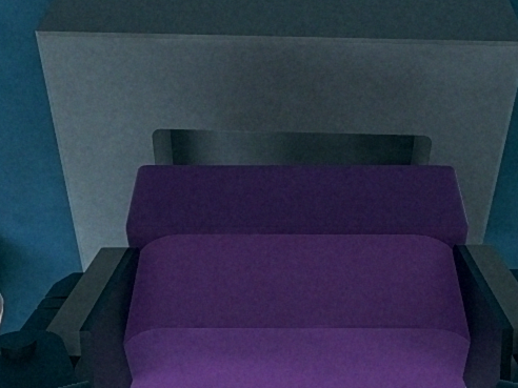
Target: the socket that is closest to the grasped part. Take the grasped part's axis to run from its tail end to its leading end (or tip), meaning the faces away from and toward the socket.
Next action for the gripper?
Tilt the grasped part's tail end 4° towards the camera, pivoting on its leading end. Move the grasped part 1 mm left and 14 mm away from the camera. Then slide it straight in.
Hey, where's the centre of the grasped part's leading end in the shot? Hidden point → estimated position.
(295, 218)
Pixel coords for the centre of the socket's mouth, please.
(290, 187)
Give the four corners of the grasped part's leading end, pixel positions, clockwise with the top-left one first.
(136, 163), (456, 164), (436, 267), (153, 266)
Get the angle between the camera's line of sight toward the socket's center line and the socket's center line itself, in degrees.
40
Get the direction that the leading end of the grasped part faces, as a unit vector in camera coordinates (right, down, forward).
[0.01, -0.65, 0.76]
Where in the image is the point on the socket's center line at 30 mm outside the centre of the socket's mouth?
(287, 274)
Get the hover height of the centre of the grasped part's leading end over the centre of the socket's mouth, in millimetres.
27
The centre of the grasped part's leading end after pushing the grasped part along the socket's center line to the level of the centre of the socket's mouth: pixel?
(296, 144)
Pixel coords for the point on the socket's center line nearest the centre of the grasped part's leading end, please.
(288, 263)
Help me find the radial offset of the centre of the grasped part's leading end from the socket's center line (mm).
14
